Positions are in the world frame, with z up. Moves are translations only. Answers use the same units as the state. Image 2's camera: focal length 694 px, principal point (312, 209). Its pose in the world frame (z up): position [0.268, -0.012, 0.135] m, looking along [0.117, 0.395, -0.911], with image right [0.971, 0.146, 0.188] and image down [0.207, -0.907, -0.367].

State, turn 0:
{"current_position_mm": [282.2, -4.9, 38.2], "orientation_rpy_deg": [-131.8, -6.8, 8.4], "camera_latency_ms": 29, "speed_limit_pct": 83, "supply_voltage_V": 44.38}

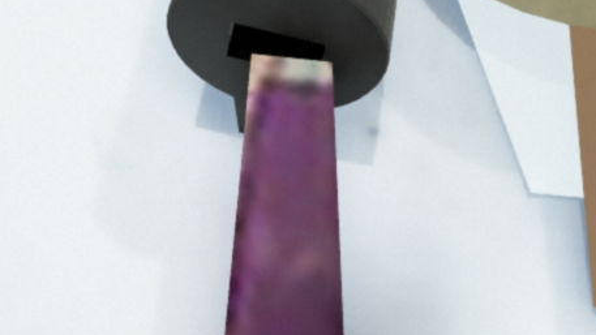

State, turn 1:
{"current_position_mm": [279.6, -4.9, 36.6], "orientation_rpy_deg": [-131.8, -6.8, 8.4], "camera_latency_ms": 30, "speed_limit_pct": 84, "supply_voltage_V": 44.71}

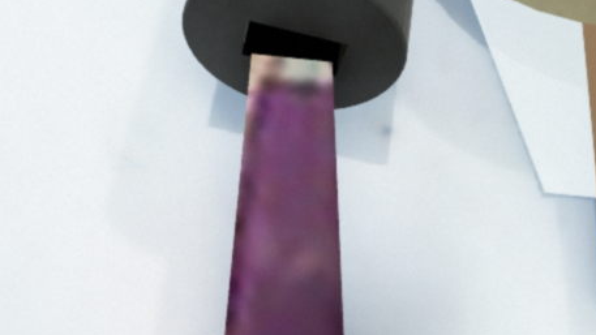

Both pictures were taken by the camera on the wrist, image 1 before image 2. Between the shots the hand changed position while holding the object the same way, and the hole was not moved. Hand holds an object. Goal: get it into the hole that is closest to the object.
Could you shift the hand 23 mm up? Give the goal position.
[279.6, -4.9, 59.6]

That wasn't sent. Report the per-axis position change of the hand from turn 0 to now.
[-2.6, 0.0, -1.6]

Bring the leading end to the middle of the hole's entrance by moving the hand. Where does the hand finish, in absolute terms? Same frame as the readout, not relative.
[279.2, -2.6, 39.8]
